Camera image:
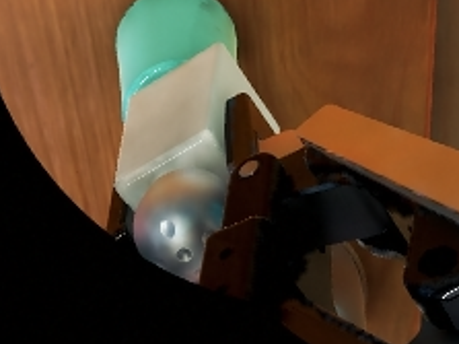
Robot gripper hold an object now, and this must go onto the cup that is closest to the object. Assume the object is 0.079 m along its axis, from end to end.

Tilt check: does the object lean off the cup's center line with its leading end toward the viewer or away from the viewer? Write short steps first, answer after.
If it were straight, the object would be seen about 26° from end-on
It's seen about 23° from end-on
Its rear end leans 26 - 23 = 3° toward the viewer, so its leading end points away from the viewer
Answer: away
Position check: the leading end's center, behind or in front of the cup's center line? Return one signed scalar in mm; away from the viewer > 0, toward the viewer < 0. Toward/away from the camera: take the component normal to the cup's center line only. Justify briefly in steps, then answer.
Leading end at (204, 113), cup at (182, 117)
Gap along the axis ≈ 5.2 mm
Pushed straight on, it lands at (203, 106)
Its miss has a component of 8.5 px toward the viewer
Scale that way ≈ 2.78 px/mm
Offset = 8.5 / 2.78 = 3.1 mm
Answer: -3.1
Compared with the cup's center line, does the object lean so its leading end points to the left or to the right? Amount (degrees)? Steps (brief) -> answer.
Leading end at (204, 113)
50 mm back along its center line: (193, 190)
If it were straight, that would be at (216, 198)
The difference has a component of 22.3 px to the left
At about 3.93 px/mm, that's 22.3 / 3.93 = 5.7 mm
Its rear end leans asin(5.7 / 50) = 7° that way, so its leading end points to the right
Answer: right, 7 degrees
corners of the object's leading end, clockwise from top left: (127, 97), (220, 38), (281, 129), (189, 180)
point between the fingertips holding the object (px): (199, 151)
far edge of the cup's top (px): (188, 167)
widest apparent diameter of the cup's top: 118 px
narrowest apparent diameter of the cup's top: 105 px
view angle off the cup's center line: 26 degrees
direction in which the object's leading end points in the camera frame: [0.06, -0.41, 0.91]
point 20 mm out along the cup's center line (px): (184, 146)
